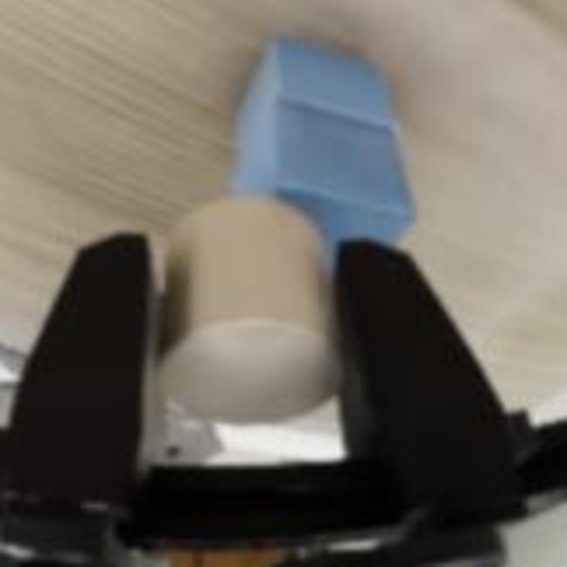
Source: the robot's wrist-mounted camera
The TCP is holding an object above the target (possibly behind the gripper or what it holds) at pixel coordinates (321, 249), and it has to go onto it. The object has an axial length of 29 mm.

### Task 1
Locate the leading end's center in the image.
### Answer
(245, 253)

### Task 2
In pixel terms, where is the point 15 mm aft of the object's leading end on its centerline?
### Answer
(248, 313)

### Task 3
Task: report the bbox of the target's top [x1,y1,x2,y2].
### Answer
[225, 185, 421, 299]

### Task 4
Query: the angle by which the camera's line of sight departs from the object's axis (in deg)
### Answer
44

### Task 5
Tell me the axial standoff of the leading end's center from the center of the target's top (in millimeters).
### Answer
5

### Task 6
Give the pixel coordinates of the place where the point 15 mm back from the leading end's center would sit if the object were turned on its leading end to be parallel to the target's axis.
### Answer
(245, 320)

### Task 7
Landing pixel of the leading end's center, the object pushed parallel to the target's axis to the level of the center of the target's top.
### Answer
(244, 234)

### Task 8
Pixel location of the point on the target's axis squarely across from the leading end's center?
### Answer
(323, 267)

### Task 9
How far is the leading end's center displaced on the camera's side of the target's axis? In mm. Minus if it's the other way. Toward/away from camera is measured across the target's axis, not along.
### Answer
6

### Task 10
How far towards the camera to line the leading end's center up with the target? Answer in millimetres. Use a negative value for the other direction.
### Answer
-6

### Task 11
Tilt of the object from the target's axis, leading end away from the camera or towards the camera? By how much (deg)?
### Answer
8° away

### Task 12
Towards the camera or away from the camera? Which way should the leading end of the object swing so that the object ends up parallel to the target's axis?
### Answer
Towards
